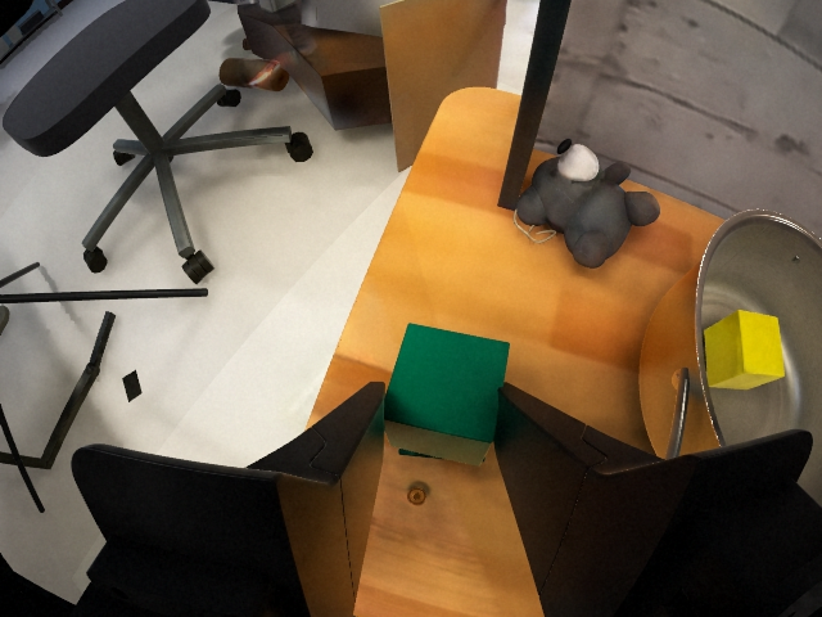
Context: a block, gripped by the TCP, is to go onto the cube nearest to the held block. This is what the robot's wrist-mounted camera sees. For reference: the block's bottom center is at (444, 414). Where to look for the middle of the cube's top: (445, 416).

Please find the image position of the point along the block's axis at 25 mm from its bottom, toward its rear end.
(447, 384)

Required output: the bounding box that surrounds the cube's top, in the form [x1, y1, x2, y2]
[397, 369, 492, 463]

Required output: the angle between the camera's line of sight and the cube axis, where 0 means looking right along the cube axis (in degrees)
6°

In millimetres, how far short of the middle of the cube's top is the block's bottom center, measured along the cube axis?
Can't tell exactly from nearly end-on: about 3 to 18 mm. A side view would help.

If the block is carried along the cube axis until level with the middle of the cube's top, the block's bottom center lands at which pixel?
(444, 416)

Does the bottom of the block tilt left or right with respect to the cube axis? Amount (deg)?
0°

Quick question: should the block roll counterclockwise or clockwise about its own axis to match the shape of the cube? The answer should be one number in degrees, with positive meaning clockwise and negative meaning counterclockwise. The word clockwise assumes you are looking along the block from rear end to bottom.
-8

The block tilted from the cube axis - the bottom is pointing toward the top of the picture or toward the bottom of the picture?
Down

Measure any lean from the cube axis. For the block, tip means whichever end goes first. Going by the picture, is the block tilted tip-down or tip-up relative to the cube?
tip-down

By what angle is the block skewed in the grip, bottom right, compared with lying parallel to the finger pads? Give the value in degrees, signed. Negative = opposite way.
5

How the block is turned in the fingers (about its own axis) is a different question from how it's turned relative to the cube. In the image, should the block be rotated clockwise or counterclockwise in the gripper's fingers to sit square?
counterclockwise

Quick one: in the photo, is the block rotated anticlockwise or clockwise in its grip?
It's rotated clockwise in its grip.
